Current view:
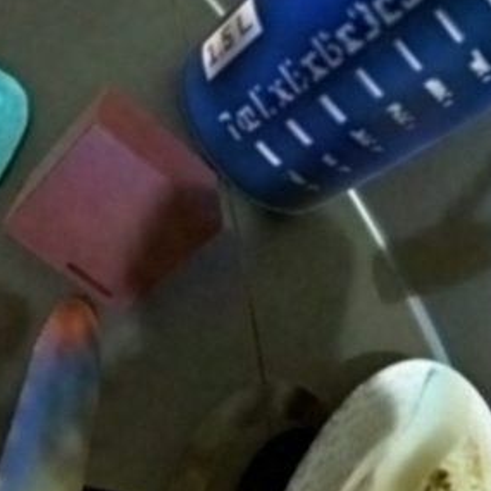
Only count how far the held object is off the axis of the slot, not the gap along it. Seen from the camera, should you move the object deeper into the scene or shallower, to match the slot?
Deeper
